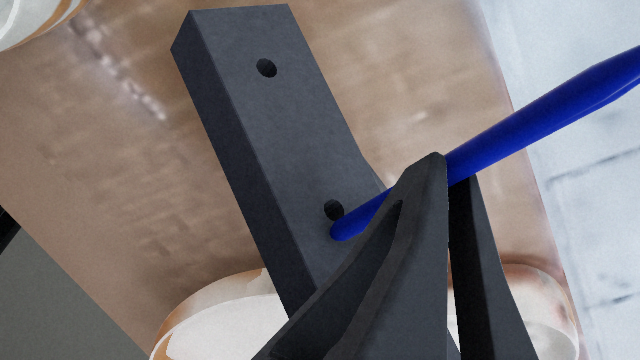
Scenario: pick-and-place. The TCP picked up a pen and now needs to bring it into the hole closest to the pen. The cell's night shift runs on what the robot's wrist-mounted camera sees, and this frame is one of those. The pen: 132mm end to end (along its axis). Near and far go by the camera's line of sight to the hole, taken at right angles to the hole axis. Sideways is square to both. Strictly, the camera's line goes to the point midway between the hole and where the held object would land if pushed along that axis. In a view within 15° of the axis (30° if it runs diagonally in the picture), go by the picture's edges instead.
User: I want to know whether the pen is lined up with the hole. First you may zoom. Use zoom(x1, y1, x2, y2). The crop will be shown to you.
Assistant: zoom(280, 180, 410, 310)
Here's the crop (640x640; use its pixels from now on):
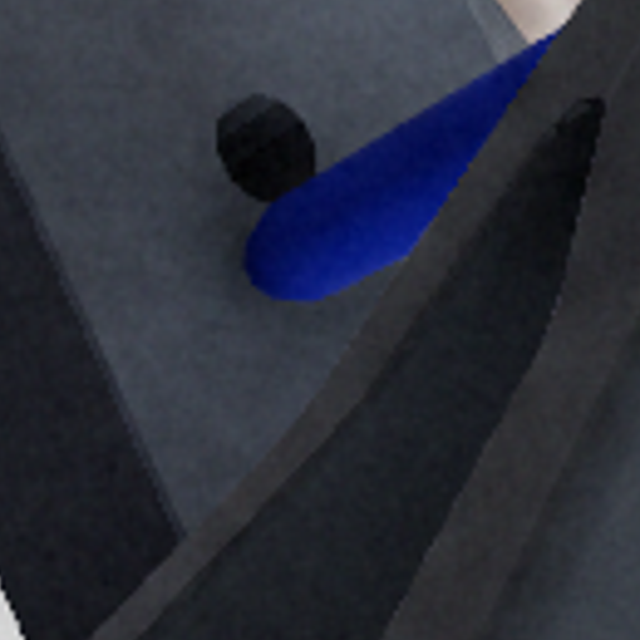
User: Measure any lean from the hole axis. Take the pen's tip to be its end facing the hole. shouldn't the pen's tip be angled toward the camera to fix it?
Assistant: yes
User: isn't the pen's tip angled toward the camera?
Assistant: no
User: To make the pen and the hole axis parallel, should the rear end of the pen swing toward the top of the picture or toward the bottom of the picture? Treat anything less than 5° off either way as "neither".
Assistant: neither
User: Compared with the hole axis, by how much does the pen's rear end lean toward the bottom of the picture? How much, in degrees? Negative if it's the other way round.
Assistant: 1
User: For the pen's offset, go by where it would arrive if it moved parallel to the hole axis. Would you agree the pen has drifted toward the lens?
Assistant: Yes
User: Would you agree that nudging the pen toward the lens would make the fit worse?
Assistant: Yes
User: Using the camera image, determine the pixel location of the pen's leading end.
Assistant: (279, 261)
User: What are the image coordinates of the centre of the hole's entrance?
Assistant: (266, 148)
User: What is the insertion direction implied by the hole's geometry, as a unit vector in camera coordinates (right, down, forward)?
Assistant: [-0.49, 0.38, 0.78]
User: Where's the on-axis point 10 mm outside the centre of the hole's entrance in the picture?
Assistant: (337, 101)
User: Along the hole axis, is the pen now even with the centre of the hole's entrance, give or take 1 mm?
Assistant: yes
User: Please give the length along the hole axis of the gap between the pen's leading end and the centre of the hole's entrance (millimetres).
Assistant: 1.0 mm
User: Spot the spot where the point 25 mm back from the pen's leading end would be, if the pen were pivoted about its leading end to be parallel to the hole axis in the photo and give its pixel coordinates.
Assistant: (473, 145)
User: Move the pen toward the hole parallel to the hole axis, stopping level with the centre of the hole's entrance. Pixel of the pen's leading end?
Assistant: (272, 265)
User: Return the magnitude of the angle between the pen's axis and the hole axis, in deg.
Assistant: 6°
